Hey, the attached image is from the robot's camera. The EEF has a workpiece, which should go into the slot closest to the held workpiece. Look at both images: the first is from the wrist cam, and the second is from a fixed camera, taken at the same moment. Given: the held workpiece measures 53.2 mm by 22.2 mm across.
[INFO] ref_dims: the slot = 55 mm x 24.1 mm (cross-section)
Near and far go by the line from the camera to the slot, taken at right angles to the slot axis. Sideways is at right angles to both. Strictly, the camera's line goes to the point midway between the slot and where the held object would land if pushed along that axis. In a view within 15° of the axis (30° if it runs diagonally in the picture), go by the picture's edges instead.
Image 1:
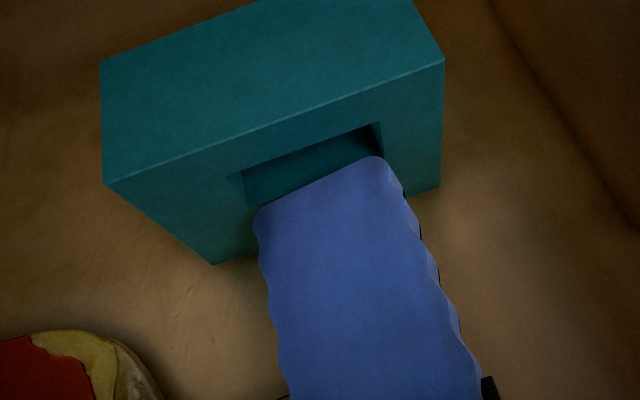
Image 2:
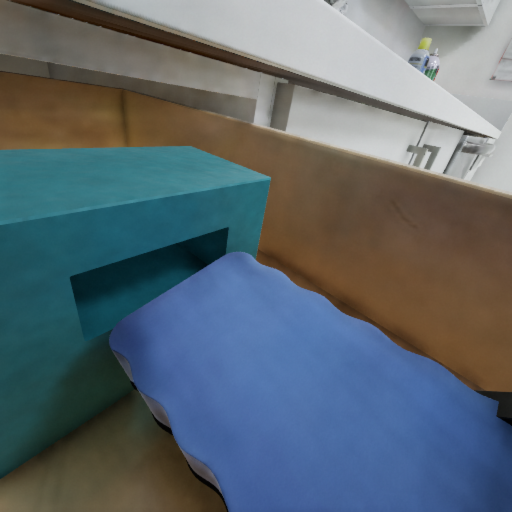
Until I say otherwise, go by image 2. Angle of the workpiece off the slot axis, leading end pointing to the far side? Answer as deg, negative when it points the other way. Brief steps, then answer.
If it were straight, the workpiece would be seen about 54° from end-on
It's seen about 52° from end-on
Its rear end leans 54 - 52 = 2° to the near side, so its leading end points to the far side
Answer: 2
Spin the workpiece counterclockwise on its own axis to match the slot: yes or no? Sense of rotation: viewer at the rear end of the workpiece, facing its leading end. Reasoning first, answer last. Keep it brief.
Across its leading end, its midline runs from (121, 346) to (230, 272)
Matched to the slot, that would run from (118, 337) to (230, 280)
So it's rolled about 11° counterclockwise
Answer: No
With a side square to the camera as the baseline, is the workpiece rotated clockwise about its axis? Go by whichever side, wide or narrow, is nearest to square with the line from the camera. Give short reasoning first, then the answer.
Across its leading end, its midline runs from (121, 346) to (230, 272)
Square to the camera, that would run from (134, 357) to (226, 258)
So it's rolled about 21° clockwise
Answer: Yes
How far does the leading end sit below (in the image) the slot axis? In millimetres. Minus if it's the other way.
3.2
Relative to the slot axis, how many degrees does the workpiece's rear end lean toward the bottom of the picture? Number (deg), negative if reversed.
-1
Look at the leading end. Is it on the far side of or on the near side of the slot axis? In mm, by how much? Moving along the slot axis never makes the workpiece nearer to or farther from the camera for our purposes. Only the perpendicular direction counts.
Far side, 8.0 mm
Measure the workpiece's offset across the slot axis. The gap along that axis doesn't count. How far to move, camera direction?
8.0 mm toward the camera.
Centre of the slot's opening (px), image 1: (308, 167)
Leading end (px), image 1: (324, 194)
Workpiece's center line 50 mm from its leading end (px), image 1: (365, 326)
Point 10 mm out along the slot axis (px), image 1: (316, 190)
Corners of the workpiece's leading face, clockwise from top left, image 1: (255, 207), (370, 151), (389, 180), (285, 229)
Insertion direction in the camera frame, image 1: [-0.26, -0.83, 0.49]
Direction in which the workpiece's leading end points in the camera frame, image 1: [-0.25, -0.82, 0.51]
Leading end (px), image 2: (183, 304)
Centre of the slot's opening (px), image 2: (167, 276)
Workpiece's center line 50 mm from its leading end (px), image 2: (301, 408)
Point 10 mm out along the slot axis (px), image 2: (184, 291)
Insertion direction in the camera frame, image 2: [-0.74, -0.45, 0.50]
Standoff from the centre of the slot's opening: 7.5 mm
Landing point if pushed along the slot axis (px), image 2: (171, 293)
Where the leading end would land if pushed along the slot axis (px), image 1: (318, 177)
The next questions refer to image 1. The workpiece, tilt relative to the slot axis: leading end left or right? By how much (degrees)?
0°
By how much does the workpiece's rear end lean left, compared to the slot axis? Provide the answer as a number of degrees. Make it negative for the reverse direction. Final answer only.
0
